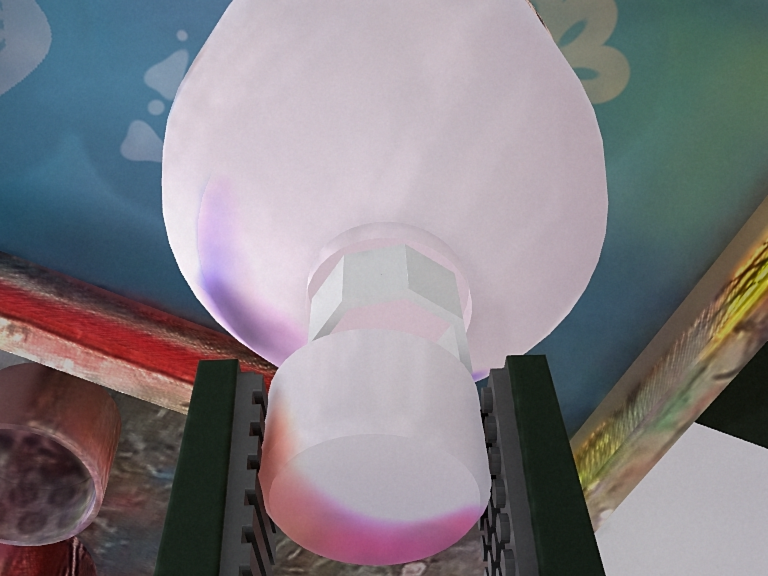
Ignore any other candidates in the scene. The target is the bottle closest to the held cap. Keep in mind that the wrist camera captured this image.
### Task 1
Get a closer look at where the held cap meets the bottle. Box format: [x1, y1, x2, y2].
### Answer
[250, 240, 560, 550]
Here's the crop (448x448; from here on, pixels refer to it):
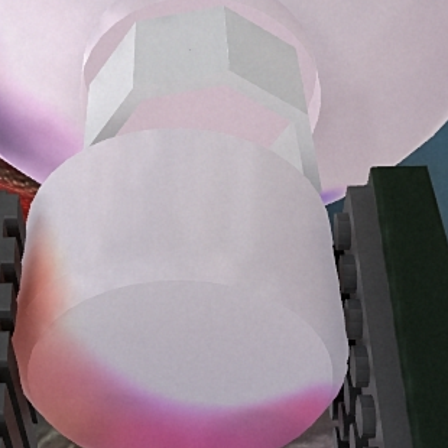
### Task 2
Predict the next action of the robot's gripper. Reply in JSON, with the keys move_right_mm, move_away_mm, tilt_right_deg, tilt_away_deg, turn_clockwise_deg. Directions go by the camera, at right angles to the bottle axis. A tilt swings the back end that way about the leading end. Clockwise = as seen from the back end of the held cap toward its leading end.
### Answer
{"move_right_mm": 2.5, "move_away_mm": -3.7, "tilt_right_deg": 0, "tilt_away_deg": -6, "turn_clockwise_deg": 0}
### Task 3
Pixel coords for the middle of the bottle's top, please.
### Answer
[204, 173]
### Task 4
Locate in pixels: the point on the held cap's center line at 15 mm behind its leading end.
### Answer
[182, 372]
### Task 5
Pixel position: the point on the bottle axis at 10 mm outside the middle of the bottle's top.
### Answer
[207, 241]
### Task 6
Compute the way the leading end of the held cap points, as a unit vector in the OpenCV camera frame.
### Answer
[-0.03, -0.60, 0.80]
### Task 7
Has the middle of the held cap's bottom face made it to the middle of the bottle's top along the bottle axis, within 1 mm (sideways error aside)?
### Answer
no
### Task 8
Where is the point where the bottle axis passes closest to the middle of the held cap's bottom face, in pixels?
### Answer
[205, 207]
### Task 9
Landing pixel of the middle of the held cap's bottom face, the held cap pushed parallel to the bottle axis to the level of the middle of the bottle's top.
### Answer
[178, 205]
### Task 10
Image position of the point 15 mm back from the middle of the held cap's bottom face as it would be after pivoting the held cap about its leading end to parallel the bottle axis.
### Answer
[181, 359]
